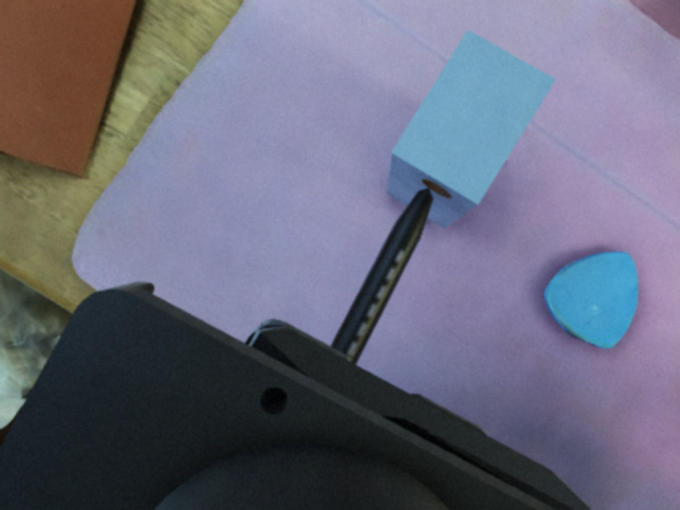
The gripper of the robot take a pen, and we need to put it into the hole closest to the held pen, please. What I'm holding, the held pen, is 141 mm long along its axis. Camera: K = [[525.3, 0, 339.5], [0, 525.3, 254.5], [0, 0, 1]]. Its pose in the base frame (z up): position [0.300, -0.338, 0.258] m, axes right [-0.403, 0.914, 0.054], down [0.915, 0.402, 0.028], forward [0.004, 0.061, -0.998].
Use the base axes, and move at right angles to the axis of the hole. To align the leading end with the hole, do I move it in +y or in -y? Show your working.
Move right ≈ 2.3 mm, along [0.14, 0.98, 0.14]
Move away from the camera ≈ 2.1 mm, along [0.02, 0.14, -0.99]
y: 2.3 × 0.98 + 2.1 × 0.14 = 2.5 mm
Answer: +y

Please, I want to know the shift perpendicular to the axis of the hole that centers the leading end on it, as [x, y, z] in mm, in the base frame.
[0.4, 2.6, -1.8]

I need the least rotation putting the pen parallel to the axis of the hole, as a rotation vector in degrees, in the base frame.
[1, 5, -4]

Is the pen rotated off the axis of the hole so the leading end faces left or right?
Left

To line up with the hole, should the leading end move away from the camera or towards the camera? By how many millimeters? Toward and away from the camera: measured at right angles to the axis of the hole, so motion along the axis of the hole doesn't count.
Unclear from this view: probably between 5.0 mm towards and 5.0 mm away. A closer look or another angle would help.

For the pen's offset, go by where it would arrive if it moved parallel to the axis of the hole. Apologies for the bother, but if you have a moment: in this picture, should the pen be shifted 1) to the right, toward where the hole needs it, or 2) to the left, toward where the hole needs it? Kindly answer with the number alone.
1

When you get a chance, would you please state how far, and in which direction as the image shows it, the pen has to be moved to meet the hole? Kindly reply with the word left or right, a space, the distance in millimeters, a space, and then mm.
right 2.3 mm

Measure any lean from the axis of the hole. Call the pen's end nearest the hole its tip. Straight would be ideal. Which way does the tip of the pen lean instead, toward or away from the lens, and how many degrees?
Away from the lens, 4°

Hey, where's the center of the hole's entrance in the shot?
(436, 188)

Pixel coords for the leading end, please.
(429, 187)

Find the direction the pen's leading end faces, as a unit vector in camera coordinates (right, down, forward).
[0.46, -0.88, 0.09]

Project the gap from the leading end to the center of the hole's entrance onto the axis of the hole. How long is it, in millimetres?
1.4 mm

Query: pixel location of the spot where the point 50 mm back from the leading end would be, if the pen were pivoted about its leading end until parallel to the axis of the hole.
(353, 310)

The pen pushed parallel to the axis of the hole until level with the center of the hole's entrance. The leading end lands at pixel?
(431, 184)

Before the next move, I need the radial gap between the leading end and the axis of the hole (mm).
3.1 mm
